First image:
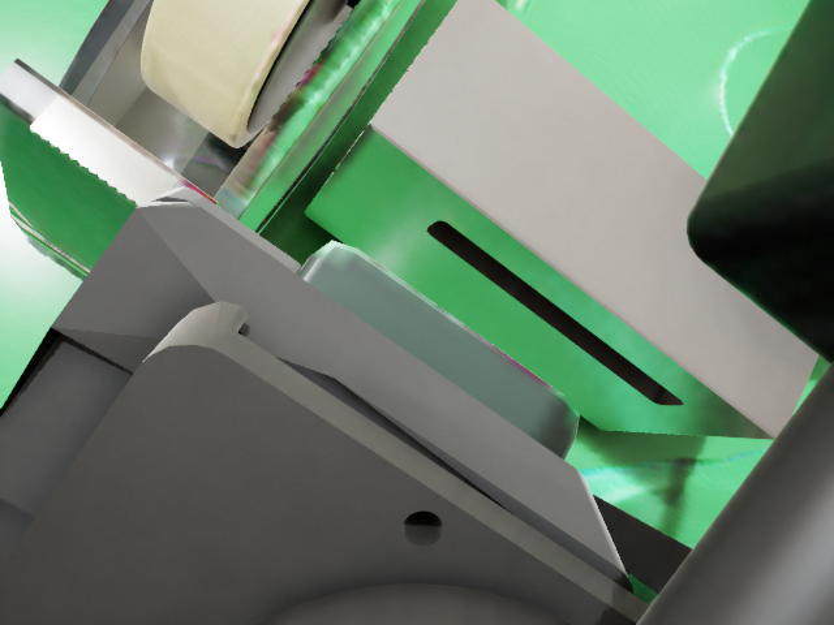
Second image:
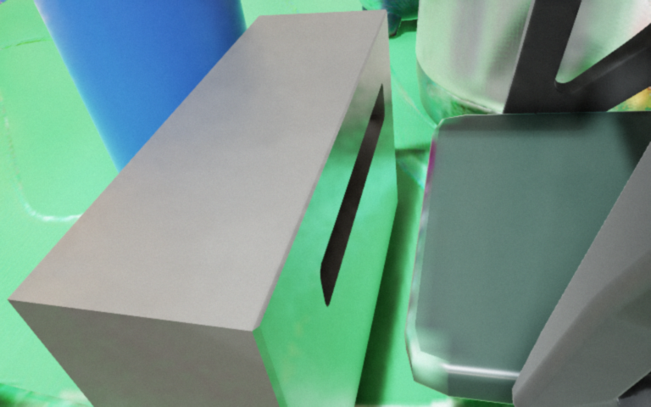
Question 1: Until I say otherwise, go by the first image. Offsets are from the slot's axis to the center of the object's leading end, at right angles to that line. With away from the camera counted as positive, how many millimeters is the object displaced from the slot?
-11.8 mm

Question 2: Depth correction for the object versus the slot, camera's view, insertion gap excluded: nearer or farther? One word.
farther

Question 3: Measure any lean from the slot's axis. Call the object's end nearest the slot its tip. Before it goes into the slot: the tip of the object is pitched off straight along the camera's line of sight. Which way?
Away from the lens

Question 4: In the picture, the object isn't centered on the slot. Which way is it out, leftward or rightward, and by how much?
Leftward, 20.2 mm
